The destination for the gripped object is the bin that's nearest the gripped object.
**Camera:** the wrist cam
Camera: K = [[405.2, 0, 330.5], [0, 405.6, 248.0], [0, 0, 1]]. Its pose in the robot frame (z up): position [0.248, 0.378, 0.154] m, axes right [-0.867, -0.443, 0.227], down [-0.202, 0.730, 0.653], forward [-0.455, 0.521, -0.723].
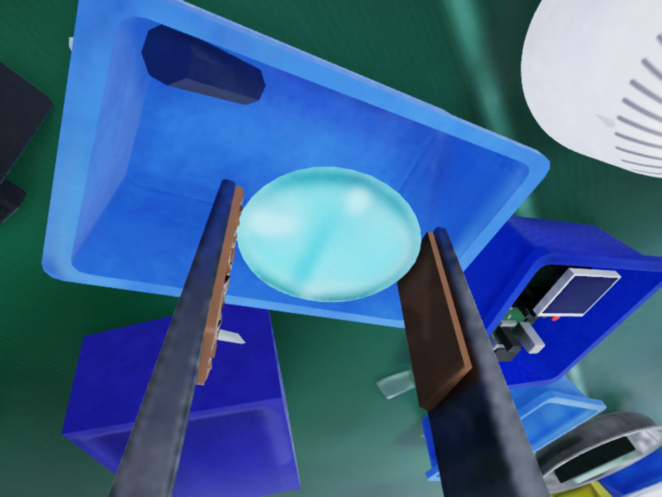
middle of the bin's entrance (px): [317, 216]
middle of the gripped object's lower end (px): [327, 246]
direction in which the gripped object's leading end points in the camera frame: [-0.04, -0.74, 0.67]
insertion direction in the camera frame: [-0.23, -0.65, 0.72]
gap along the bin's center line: 0.0096 m
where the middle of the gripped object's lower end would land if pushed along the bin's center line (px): [321, 227]
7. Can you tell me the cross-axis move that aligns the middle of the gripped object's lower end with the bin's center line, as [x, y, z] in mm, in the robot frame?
[3.4, -3.9, 0.0]
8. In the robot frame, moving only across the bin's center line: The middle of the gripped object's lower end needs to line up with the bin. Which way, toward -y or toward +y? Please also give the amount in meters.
-y, 0.0039 m
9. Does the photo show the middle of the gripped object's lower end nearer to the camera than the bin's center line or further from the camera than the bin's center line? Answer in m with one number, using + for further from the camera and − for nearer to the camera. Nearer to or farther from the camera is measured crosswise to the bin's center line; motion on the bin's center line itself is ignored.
+0.0052
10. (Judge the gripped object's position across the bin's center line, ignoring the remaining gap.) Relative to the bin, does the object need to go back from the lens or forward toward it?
Forward toward the lens, 5.2 mm.
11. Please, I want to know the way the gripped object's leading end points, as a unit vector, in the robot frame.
[-0.12, -0.17, -0.98]
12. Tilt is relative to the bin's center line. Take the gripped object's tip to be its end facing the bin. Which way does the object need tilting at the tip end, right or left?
Left
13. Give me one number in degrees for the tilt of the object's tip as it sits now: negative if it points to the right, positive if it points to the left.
-12°
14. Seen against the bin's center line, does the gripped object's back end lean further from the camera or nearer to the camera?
further
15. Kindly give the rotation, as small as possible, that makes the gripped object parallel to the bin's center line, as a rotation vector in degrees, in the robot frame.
[10, -7, 0]
